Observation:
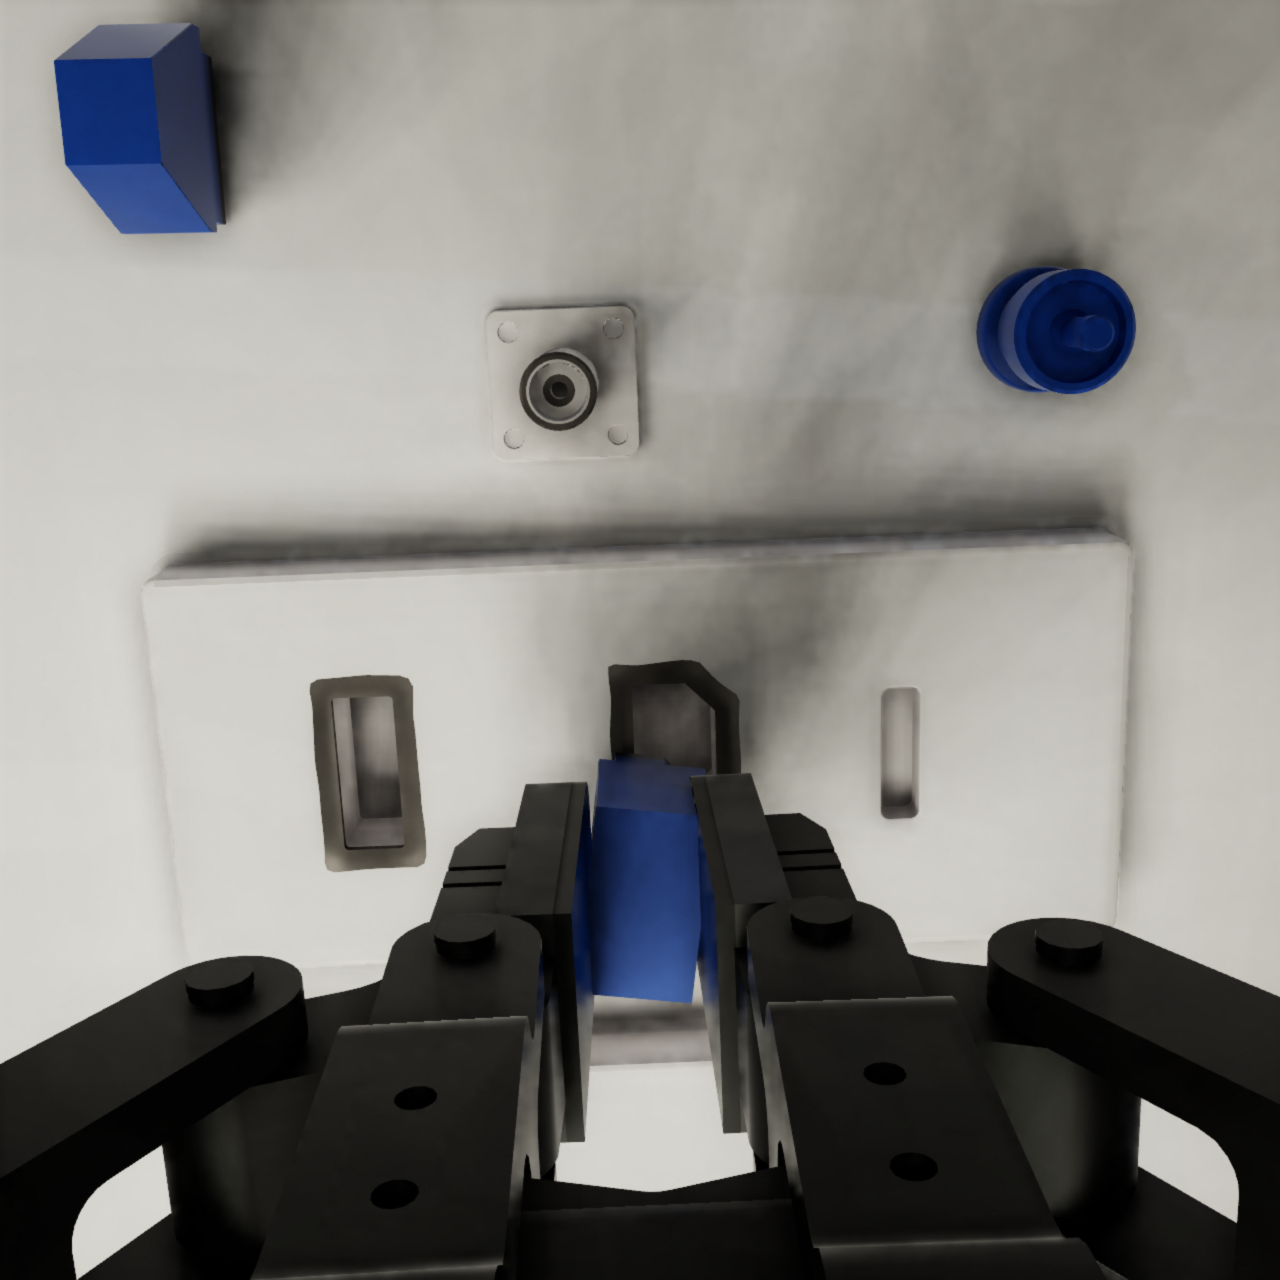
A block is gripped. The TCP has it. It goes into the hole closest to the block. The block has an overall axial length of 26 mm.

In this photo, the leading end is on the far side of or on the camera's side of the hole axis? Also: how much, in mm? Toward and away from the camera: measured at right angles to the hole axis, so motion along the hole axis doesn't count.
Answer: 7.1 mm to the far side

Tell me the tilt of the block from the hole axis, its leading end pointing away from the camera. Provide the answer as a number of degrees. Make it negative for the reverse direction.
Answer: 1
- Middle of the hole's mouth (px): (675, 758)
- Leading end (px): (641, 819)
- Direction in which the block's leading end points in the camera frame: [-0.01, -0.22, 0.98]
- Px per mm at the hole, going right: 8.3
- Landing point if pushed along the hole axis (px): (641, 817)
